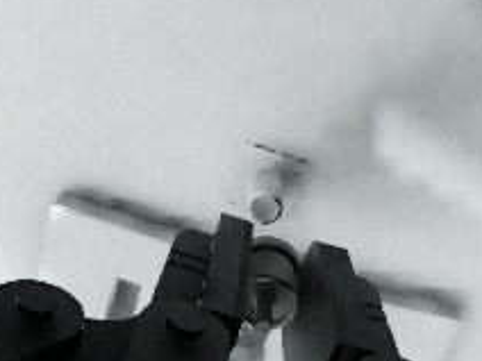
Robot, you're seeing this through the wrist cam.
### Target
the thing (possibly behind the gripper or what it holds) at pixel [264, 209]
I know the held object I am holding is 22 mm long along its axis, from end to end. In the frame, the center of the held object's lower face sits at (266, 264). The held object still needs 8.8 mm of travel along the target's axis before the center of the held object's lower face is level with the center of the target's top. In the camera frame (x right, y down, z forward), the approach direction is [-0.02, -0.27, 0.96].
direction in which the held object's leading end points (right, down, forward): [0.01, -0.32, 0.95]
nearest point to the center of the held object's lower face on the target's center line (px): (265, 225)
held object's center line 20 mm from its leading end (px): (263, 320)
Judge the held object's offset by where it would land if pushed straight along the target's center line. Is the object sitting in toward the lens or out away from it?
out
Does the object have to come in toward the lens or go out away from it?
in
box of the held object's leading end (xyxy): [232, 234, 300, 292]
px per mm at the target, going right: 4.5
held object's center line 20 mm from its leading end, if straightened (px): (267, 316)
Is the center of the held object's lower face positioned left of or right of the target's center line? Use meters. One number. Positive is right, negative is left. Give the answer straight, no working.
+0.0002
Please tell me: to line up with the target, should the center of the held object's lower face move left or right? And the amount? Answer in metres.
left, 0.0002 m
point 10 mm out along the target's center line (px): (265, 228)
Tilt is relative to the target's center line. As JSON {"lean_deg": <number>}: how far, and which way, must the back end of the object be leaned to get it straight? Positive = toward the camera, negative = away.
{"lean_deg": 3}
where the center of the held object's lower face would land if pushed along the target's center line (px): (266, 245)
